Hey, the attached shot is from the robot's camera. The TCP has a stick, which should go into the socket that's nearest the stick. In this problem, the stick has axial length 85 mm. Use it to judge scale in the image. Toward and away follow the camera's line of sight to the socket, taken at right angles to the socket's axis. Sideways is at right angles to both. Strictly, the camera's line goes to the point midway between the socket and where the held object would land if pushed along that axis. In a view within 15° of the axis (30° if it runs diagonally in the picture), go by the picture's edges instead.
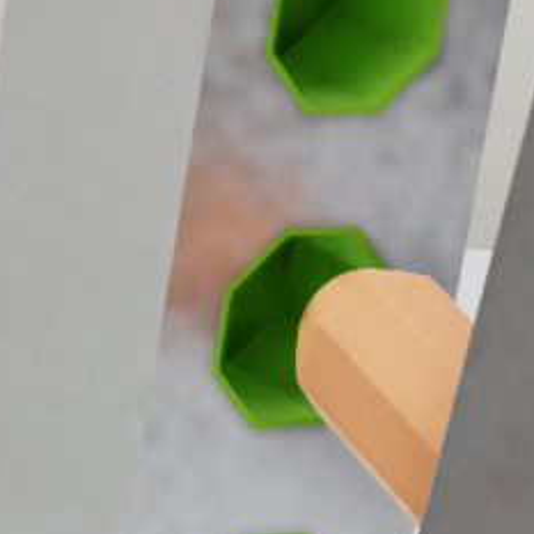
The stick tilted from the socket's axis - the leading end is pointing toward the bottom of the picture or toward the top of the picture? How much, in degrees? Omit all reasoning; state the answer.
up, 13 degrees
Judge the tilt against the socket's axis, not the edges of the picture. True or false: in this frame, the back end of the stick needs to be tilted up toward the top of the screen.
True
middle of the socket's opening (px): (305, 327)
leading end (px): (345, 313)
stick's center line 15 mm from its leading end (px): (420, 396)
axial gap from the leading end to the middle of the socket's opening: 6 mm
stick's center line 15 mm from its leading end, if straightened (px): (430, 362)
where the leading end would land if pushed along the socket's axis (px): (311, 294)
